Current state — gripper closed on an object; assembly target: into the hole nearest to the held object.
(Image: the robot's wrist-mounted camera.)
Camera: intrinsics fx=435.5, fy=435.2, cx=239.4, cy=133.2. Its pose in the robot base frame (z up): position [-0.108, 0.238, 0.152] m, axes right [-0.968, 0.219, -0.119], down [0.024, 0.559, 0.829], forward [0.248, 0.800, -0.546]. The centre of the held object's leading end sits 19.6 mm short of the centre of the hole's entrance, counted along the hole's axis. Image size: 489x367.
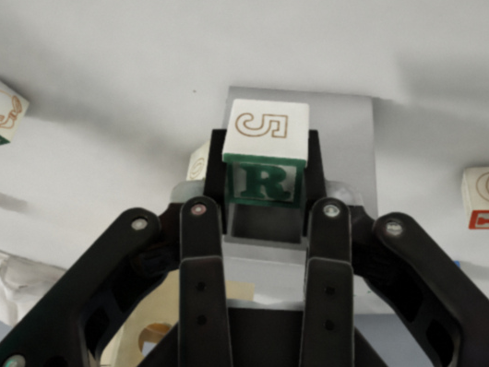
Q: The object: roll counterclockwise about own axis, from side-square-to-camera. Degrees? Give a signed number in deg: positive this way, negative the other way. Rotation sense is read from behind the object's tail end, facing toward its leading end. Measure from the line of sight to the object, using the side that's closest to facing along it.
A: -4
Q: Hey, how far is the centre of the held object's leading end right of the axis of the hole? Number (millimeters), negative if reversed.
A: -2
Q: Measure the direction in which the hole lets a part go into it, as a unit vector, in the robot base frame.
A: [0.18, 0.98, 0.00]
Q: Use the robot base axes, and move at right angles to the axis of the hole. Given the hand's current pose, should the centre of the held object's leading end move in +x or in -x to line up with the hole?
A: -x
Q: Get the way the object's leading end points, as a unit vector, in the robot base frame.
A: [0.17, 0.97, 0.20]
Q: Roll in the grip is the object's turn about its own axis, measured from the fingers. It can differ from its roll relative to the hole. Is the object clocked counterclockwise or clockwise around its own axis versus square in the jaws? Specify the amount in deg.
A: Clockwise, 5°
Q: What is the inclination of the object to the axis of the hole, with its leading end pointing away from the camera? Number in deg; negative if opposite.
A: -12
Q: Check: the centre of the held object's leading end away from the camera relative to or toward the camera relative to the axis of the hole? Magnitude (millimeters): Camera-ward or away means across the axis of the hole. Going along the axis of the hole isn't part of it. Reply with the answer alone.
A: Away, 5 mm
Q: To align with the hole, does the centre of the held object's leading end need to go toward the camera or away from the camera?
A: Toward
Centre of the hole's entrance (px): [269, 207]
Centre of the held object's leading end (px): [266, 177]
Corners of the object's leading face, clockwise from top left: [235, 148], [303, 154], [301, 210], [225, 203]
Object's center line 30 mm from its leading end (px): [267, 126]
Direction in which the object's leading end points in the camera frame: [0.03, 0.71, 0.70]
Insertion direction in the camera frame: [0.04, 0.55, 0.83]
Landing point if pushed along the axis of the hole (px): [265, 197]
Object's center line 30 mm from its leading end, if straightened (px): [267, 139]
